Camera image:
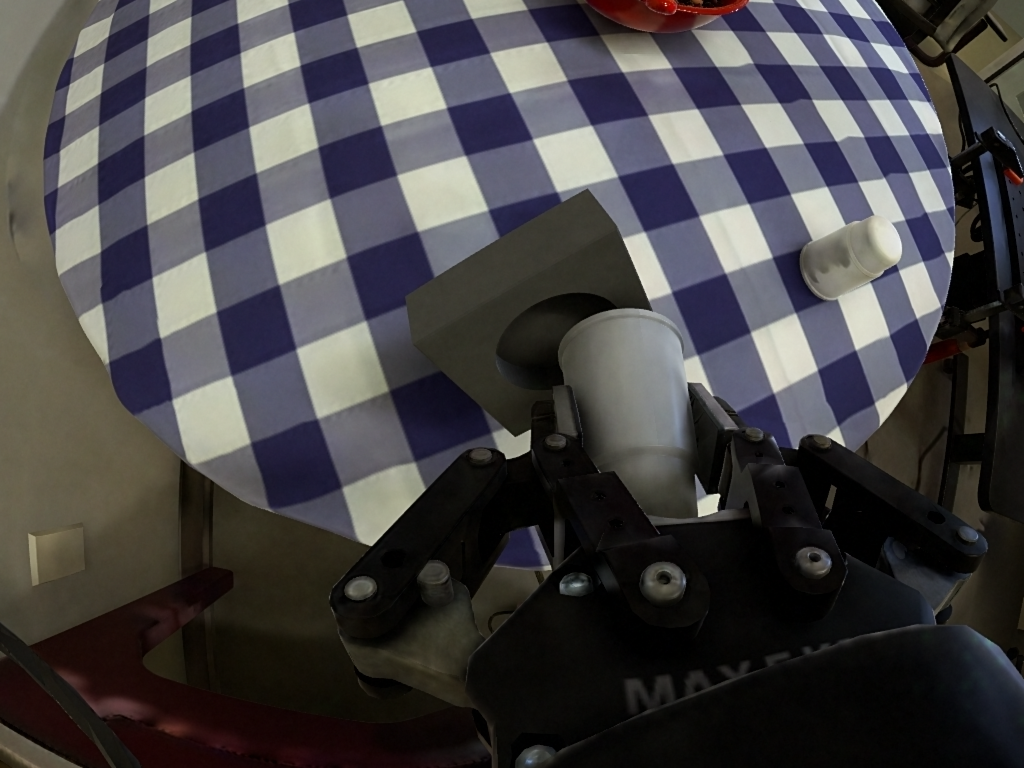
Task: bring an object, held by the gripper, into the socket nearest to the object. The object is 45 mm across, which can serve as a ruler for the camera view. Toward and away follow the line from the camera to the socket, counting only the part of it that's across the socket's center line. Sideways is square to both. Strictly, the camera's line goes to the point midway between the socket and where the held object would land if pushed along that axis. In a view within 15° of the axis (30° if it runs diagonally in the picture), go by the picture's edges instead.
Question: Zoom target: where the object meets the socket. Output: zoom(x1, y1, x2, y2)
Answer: zoom(380, 180, 770, 570)
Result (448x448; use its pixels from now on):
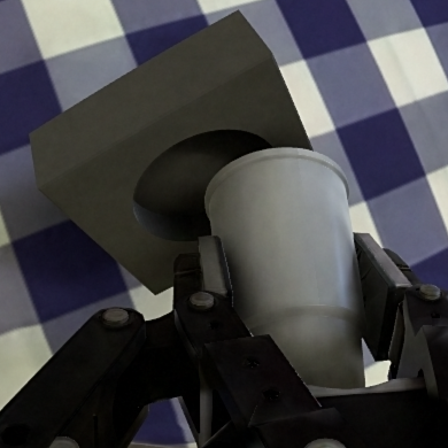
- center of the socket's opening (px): (208, 190)
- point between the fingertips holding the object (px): (281, 260)
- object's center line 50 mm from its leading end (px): (296, 345)
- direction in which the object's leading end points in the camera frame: [0.01, -0.82, 0.57]
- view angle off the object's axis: 52 deg
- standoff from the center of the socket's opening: 8.8 mm
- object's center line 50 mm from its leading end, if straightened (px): (345, 331)
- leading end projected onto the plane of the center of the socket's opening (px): (266, 177)

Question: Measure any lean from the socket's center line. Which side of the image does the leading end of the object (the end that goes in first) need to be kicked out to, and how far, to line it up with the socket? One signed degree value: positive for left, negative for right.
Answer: 16°

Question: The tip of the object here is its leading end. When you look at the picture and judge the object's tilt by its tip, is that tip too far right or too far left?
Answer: The tip is too far right.
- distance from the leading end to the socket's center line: 19.6 mm
